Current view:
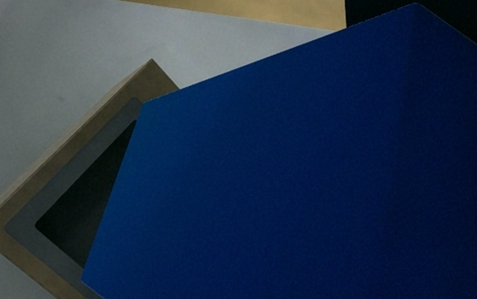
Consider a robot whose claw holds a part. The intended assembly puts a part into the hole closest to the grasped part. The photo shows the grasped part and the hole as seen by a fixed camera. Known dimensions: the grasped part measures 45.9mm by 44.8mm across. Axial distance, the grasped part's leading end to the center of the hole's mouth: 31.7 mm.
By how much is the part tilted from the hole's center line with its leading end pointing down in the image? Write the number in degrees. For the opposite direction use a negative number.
-2
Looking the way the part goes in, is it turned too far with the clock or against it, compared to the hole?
Against it
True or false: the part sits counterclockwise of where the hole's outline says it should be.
True.
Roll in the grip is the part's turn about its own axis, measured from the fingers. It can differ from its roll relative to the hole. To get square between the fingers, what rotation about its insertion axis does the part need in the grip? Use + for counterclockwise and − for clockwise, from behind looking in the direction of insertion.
-10°
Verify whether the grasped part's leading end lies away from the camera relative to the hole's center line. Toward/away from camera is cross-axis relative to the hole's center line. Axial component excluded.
Yes
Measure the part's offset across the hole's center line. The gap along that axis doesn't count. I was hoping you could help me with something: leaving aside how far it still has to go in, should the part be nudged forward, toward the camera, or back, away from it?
forward
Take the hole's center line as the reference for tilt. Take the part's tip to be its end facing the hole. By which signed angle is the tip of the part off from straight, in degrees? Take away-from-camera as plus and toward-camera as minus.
-3°
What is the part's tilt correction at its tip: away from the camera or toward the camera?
The tip needs 3° away from the camera.
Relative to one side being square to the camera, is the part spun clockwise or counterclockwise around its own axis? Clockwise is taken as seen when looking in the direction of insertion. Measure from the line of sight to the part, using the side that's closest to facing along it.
Clockwise
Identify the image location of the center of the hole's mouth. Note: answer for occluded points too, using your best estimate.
(140,216)
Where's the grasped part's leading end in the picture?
(191,212)
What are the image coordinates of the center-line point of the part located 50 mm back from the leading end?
(354,236)
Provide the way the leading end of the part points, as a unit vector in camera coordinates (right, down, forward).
[-0.55, 0.10, 0.83]
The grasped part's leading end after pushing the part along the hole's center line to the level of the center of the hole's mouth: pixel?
(145,209)
